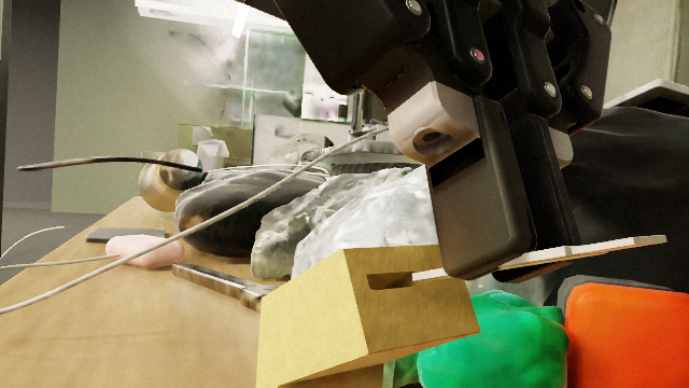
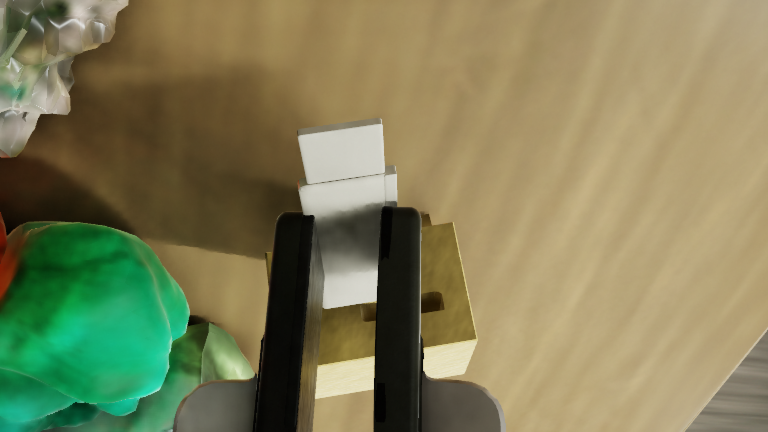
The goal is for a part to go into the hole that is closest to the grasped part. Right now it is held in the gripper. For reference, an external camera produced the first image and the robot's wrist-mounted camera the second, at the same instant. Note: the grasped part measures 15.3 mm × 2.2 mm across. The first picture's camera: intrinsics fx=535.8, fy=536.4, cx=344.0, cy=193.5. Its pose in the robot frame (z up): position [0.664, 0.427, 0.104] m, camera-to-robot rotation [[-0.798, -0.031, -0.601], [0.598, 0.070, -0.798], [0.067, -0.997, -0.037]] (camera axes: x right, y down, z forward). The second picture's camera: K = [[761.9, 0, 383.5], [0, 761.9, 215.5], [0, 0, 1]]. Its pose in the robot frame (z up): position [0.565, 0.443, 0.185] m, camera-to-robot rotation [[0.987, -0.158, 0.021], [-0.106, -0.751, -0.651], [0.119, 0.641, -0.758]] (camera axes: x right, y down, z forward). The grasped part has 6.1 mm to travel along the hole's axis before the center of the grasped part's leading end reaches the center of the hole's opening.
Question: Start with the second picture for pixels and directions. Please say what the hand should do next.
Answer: Swing the part's back end 11 degrees toward the bottom of the picture, pivoting on its leading end. Move the part 8.4 mm to the right. Then slide it straight in.
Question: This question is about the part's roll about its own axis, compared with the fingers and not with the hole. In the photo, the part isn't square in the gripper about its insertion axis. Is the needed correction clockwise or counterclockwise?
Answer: Clockwise
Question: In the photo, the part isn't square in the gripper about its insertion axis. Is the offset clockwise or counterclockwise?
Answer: Counterclockwise
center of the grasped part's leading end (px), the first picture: (433, 275)
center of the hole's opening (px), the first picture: (394, 280)
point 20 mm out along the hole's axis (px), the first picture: (447, 254)
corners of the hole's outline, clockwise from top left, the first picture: (366, 274), (415, 270), (420, 285), (370, 290)
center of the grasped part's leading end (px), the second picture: (359, 300)
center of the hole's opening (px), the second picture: (402, 306)
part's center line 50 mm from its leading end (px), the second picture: (343, 151)
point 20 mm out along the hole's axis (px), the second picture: (400, 280)
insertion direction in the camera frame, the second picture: [0.04, 0.35, 0.94]
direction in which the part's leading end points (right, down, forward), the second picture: [0.02, 0.53, 0.85]
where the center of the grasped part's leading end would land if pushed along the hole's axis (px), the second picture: (361, 307)
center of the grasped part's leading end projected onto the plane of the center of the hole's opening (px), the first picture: (418, 282)
